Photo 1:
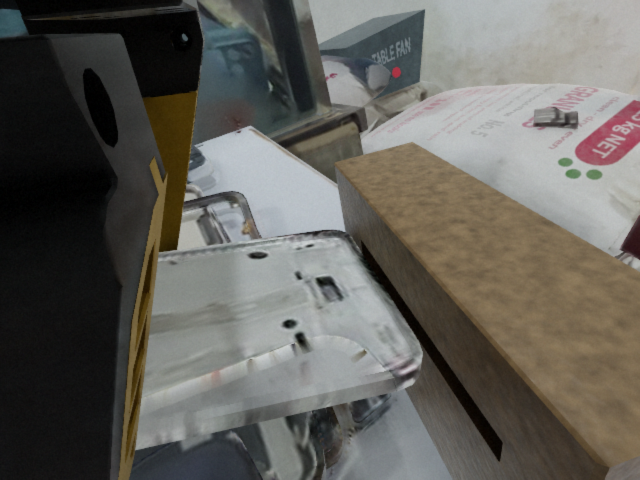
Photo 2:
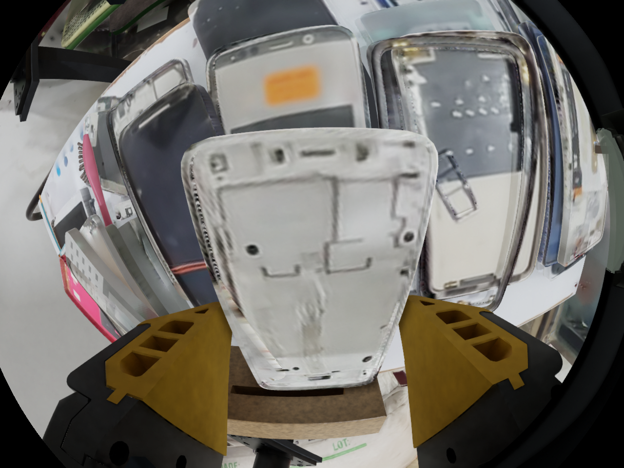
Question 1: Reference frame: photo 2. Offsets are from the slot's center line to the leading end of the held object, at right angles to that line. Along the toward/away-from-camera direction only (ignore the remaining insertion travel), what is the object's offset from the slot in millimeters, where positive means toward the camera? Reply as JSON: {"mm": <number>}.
{"mm": -1.1}
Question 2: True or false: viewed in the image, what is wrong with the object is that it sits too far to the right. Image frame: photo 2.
True
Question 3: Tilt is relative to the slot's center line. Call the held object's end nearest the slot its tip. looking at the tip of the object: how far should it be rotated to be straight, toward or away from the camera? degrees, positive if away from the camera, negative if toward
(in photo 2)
-9°
